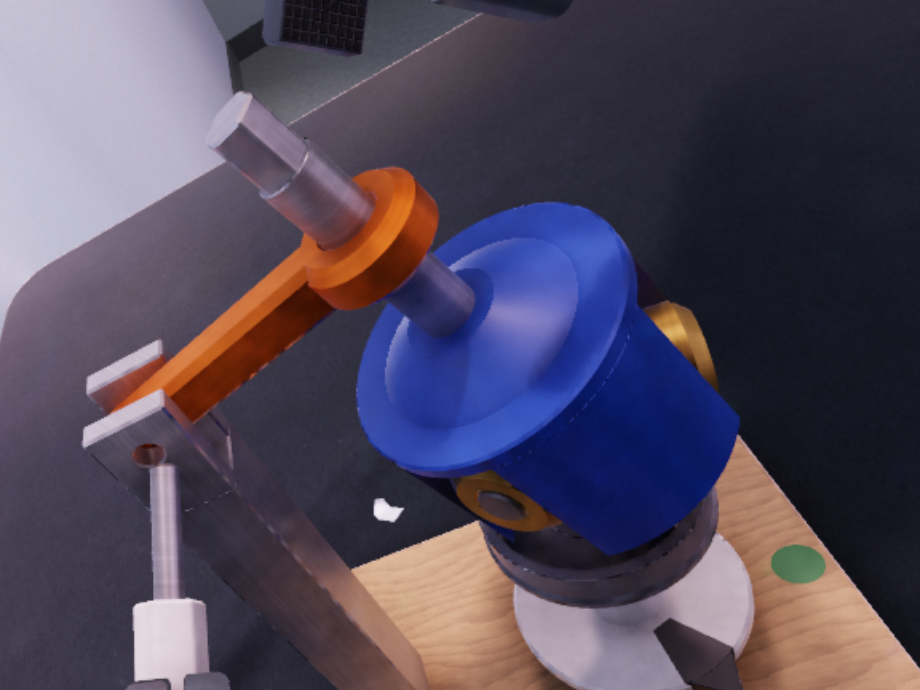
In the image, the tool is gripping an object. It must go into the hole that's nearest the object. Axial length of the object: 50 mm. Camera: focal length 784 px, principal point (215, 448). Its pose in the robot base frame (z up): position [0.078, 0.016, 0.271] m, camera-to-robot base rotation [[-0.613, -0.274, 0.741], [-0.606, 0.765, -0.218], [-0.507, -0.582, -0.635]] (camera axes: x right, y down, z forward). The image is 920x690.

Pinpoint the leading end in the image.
(164, 465)
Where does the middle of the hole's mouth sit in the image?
(148, 455)
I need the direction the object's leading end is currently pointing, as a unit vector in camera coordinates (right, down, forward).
[-0.06, -0.95, 0.30]
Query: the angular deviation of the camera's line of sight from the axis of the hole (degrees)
46°
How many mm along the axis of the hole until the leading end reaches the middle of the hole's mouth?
3.0 mm
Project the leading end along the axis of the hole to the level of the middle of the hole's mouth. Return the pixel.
(164, 455)
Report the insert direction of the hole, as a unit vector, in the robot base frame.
[0.75, -0.66, 0.00]
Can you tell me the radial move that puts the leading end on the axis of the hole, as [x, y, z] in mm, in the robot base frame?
[1.7, 2.0, 1.7]
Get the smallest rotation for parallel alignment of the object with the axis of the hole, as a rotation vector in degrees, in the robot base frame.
[15, 17, 14]
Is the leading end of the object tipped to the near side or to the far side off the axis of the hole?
Near side
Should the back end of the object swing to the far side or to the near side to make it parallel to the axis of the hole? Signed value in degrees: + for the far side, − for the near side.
-27
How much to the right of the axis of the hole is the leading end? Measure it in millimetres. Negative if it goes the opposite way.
3.2
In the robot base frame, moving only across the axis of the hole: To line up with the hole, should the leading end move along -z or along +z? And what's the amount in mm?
+z, 1.7 mm
